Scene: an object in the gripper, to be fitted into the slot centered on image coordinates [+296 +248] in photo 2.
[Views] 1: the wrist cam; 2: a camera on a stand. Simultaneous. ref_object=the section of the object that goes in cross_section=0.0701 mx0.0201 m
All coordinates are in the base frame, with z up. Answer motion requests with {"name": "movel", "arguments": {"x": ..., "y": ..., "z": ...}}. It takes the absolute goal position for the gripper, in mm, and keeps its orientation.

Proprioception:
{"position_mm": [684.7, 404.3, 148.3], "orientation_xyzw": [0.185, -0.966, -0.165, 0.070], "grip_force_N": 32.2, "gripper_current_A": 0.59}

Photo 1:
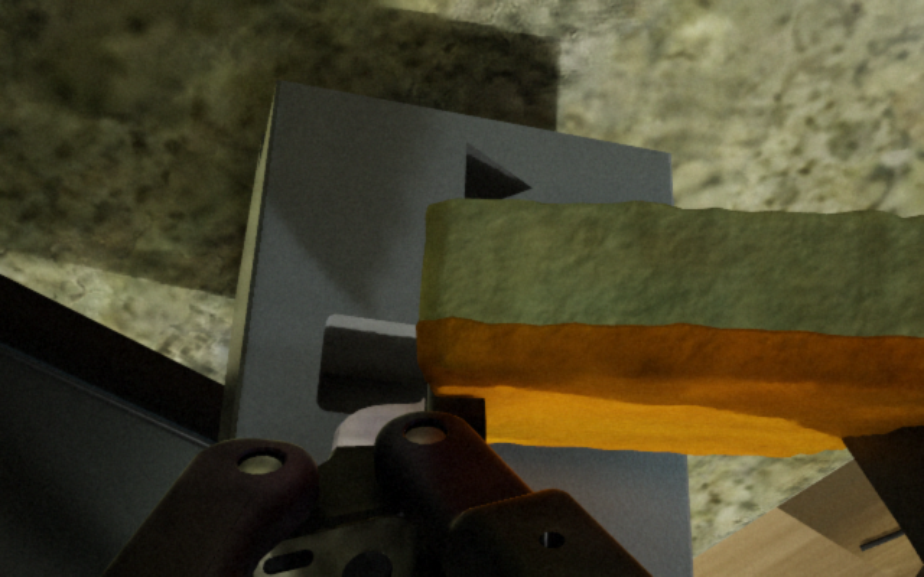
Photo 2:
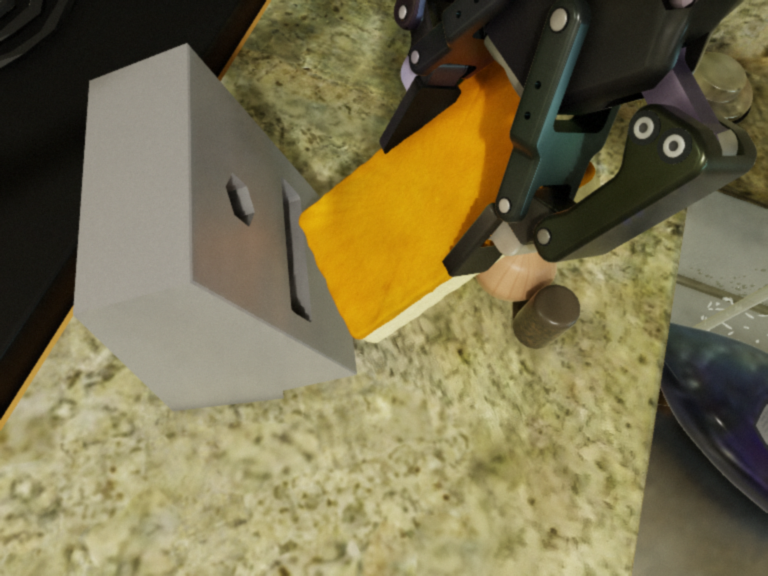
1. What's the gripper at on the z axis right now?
148.3
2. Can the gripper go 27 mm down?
{"name": "movel", "arguments": {"x": 684.7, "y": 404.3, "z": 121.3}}
